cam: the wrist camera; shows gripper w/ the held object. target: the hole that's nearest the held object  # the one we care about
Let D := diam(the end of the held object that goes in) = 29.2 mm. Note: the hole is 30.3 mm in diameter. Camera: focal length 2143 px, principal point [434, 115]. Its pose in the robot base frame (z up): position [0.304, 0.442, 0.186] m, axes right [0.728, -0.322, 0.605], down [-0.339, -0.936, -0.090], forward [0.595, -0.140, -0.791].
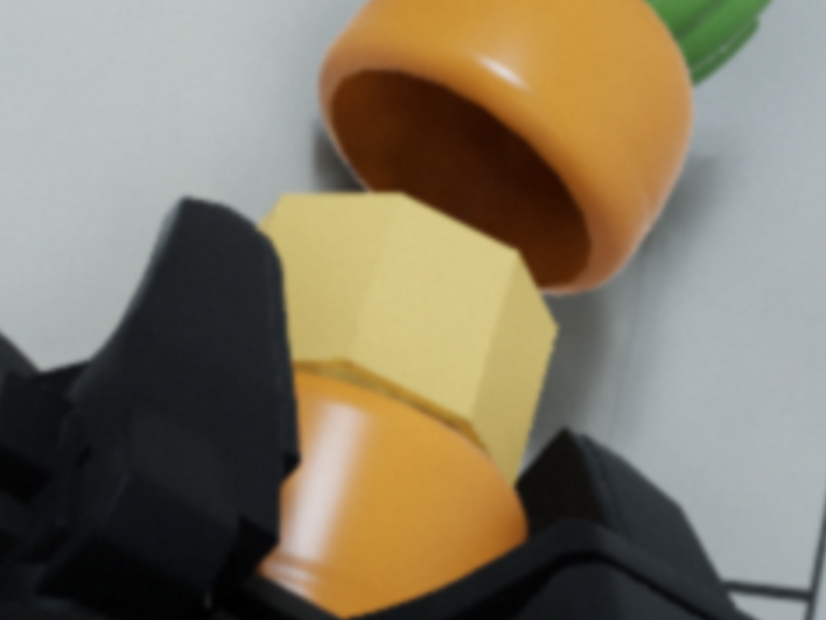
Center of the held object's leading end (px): [396, 287]
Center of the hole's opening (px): [457, 180]
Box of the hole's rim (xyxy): [330, 68, 590, 284]
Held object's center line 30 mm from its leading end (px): [303, 568]
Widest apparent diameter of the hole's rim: 310 px
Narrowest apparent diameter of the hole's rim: 140 px
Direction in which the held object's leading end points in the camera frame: [0.26, -0.77, 0.59]
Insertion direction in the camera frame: [0.54, -0.70, 0.47]
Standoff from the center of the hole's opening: 14.0 mm
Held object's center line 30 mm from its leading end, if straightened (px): [210, 535]
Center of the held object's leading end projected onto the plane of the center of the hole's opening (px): [474, 182]
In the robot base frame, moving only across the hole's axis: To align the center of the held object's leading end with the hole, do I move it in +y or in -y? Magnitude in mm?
+y, 0.5 mm
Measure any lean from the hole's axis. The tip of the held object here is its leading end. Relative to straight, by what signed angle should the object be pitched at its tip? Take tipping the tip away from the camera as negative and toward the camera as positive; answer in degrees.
+9.0°
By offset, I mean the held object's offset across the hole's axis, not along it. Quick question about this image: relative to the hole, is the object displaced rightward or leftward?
It's displaced rightward.
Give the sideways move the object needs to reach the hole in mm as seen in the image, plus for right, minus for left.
-1.5 mm
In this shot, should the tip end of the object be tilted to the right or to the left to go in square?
It should be tilted to the right.
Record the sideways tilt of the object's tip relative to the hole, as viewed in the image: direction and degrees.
Left, 15.8°
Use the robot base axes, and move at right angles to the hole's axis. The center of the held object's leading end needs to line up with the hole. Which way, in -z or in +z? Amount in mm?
-z, 2.3 mm
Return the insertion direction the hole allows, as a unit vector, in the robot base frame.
[0.91, 0.41, 0.02]
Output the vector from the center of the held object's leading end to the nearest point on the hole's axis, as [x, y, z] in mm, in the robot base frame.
[-0.2, 0.5, -2.3]
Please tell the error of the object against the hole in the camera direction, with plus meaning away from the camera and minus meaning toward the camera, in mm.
-1.8 mm
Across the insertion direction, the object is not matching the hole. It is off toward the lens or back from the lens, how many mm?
Toward the lens, 1.8 mm.
